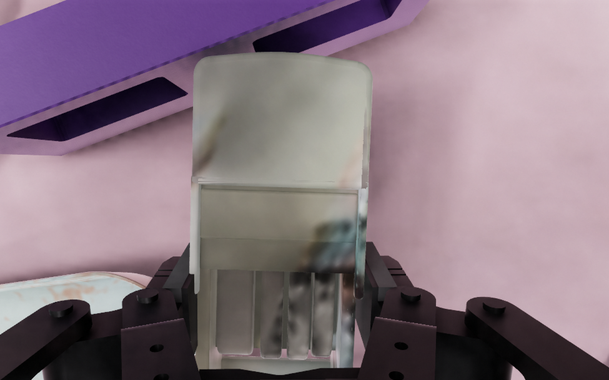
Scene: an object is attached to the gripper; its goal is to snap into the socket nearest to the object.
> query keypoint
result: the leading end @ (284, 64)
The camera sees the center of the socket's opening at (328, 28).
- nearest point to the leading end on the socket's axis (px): (337, 53)
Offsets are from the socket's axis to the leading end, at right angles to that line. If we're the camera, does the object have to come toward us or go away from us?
away from us
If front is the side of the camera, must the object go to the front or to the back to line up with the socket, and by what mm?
To the back, 16 mm.
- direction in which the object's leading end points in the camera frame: [0.03, -1.00, -0.07]
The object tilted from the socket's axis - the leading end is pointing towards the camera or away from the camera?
away
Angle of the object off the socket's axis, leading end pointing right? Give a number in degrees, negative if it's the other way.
22.0
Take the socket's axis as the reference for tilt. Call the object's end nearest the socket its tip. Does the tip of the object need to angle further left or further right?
Further left
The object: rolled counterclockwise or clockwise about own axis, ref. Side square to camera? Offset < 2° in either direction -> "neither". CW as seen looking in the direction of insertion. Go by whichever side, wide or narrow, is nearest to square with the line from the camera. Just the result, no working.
neither
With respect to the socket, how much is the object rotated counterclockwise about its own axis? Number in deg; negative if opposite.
-0.5
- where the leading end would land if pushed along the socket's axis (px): (274, 36)
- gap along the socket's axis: 9 mm
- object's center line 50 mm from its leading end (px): (279, 227)
